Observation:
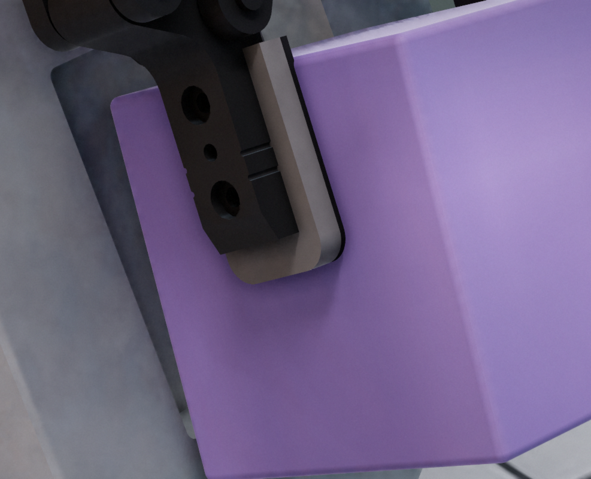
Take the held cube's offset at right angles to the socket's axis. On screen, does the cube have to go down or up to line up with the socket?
Up
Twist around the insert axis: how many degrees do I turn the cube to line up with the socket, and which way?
8°, counterclockwise
